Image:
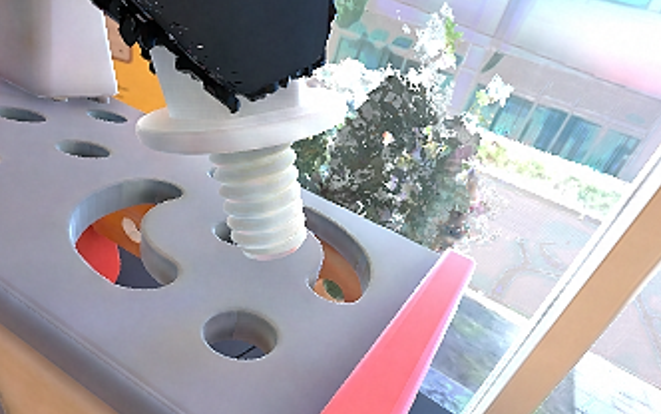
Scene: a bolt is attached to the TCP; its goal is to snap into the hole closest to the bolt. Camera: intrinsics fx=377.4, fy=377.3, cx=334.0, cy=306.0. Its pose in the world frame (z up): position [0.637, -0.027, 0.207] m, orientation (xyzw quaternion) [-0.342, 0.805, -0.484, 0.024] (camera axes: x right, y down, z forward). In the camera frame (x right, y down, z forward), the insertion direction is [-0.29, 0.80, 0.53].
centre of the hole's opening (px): (241, 332)
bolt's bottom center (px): (274, 245)
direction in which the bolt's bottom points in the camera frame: [0.08, 0.79, 0.61]
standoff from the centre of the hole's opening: 18.1 mm
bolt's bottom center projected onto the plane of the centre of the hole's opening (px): (257, 314)
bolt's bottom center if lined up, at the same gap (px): (257, 259)

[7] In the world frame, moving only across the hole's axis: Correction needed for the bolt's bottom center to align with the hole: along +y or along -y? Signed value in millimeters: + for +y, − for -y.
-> 7.6

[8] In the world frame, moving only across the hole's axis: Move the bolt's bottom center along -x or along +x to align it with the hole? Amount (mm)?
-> -x, 3.0 mm

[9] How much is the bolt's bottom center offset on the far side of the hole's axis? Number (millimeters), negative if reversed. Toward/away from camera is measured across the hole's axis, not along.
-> 7.7

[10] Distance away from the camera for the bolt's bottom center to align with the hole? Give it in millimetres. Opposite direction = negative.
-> -7.7

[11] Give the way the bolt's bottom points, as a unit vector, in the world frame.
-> [-0.25, -0.28, -0.93]

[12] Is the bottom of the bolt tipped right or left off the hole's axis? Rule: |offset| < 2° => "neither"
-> right

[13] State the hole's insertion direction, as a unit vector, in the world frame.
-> [0.00, 0.00, -1.00]
